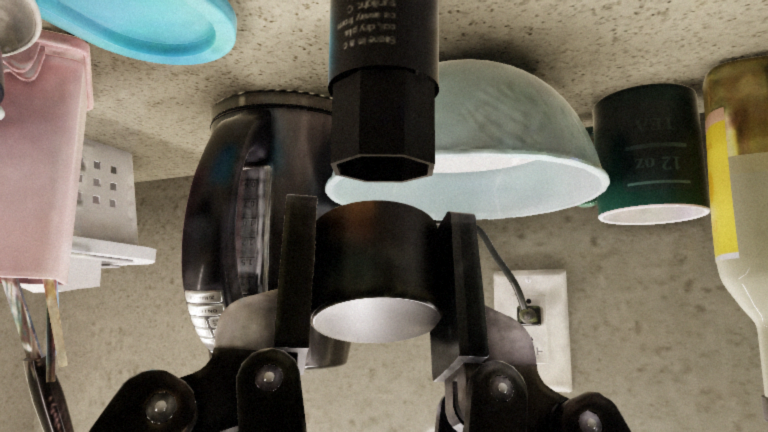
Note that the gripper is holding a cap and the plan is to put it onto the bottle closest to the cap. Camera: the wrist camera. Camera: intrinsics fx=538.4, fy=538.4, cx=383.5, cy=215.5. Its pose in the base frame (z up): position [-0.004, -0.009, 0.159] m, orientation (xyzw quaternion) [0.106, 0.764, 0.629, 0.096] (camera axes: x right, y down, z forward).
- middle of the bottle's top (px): (382, 170)
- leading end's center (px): (374, 233)
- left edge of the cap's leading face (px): (310, 234)
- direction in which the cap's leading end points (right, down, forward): [-0.02, -0.85, 0.52]
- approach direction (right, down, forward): [0.01, -0.98, 0.19]
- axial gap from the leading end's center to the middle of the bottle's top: 16.0 mm
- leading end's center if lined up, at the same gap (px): (382, 230)
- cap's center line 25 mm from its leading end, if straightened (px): (372, 329)
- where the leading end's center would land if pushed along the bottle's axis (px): (375, 175)
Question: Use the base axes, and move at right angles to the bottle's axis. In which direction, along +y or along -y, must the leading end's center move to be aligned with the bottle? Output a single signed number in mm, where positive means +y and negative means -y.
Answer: -4.9
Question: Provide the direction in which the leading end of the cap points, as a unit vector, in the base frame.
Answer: [0.13, 0.32, -0.94]
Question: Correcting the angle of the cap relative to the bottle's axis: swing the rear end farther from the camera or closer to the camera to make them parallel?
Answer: farther
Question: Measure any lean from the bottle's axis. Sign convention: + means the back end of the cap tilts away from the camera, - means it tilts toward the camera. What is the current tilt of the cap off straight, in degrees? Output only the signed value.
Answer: -20
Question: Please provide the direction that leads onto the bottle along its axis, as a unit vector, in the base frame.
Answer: [0.00, 0.00, -1.00]
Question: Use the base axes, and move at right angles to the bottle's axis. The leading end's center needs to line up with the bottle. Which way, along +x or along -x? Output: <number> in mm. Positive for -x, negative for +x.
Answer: +3.6
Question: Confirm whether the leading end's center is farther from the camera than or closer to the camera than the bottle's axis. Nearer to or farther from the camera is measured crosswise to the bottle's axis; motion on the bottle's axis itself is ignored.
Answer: farther
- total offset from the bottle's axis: 6.0 mm
